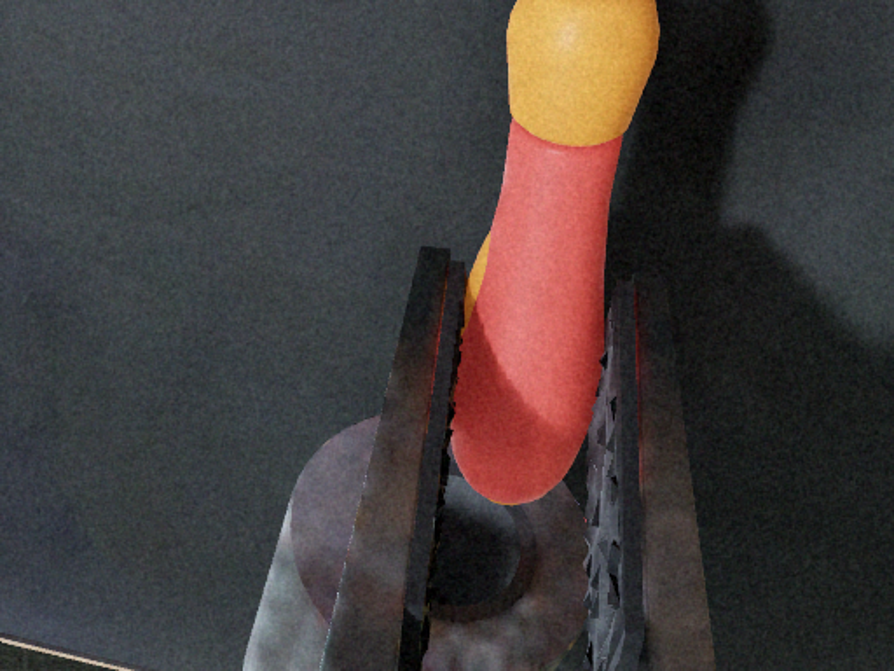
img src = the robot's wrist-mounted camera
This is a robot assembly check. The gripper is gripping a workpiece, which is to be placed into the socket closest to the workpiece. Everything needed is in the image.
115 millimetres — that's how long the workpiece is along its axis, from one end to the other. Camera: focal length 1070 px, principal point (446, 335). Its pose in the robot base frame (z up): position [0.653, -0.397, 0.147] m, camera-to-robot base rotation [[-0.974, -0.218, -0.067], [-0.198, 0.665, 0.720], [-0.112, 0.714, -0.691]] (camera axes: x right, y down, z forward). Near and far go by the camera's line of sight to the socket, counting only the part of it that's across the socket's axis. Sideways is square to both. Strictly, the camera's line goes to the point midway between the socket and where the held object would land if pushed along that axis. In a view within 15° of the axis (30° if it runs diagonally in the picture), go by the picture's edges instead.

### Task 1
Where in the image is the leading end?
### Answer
(504, 491)

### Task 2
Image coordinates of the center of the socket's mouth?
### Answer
(447, 536)

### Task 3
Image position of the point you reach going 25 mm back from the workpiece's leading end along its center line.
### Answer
(525, 368)

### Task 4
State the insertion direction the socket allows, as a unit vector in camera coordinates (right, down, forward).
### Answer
[-0.26, 0.65, 0.71]

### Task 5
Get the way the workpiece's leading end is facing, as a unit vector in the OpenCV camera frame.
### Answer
[-0.08, 0.78, 0.62]

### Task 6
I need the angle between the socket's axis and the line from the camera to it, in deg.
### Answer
35°

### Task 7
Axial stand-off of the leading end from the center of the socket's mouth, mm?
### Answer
11.7 mm

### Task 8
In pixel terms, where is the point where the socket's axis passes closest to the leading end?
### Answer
(467, 496)

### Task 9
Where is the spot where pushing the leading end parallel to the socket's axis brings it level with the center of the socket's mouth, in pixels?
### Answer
(483, 531)

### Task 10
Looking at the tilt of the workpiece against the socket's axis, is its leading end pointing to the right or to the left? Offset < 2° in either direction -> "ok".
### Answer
right

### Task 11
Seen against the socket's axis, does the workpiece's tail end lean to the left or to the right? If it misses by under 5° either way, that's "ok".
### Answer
left

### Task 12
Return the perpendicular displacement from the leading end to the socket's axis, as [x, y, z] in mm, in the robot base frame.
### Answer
[5.7, -0.4, 2.6]

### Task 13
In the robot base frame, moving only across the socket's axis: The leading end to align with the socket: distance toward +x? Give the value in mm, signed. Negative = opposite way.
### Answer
5.7

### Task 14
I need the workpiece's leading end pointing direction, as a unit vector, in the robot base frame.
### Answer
[-0.13, 0.98, 0.13]

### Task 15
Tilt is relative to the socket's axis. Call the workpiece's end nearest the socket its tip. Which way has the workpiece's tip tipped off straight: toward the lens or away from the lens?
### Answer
Toward the lens, by 4°.

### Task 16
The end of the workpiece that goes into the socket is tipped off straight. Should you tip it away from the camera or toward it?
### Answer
away

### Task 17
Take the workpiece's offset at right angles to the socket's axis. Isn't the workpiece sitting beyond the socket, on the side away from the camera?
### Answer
Yes

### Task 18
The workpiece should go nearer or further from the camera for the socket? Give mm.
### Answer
Nearer, 4.2 mm.

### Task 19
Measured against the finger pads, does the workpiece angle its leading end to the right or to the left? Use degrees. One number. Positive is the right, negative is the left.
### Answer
0

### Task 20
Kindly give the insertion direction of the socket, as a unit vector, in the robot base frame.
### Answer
[0.07, 1.00, 0.00]

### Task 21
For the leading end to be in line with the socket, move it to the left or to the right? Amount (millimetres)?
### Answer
left, 4.6 mm

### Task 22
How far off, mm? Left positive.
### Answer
-4.6 mm
